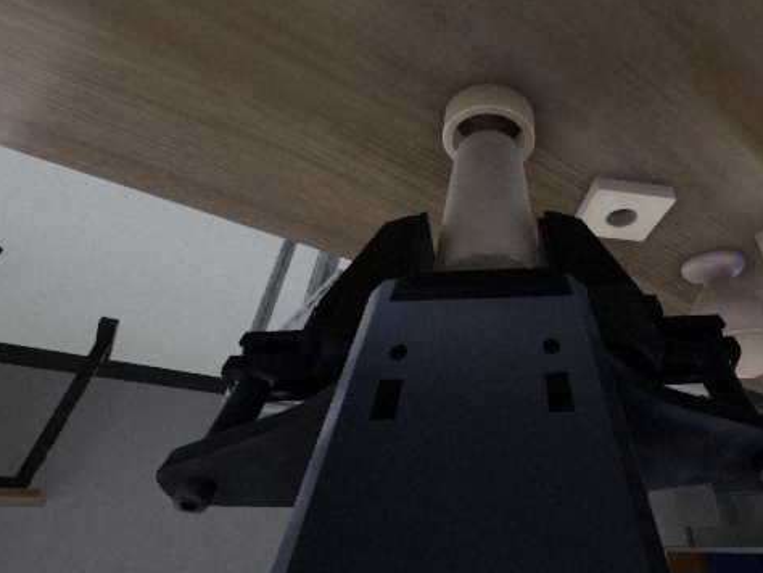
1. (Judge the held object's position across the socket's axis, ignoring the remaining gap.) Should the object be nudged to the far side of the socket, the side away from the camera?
No
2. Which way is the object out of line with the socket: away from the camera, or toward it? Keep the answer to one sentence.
It is out of line away from the camera.
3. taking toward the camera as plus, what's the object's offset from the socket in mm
-3 mm
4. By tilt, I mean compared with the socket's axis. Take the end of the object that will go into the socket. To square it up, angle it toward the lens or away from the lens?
Toward the lens
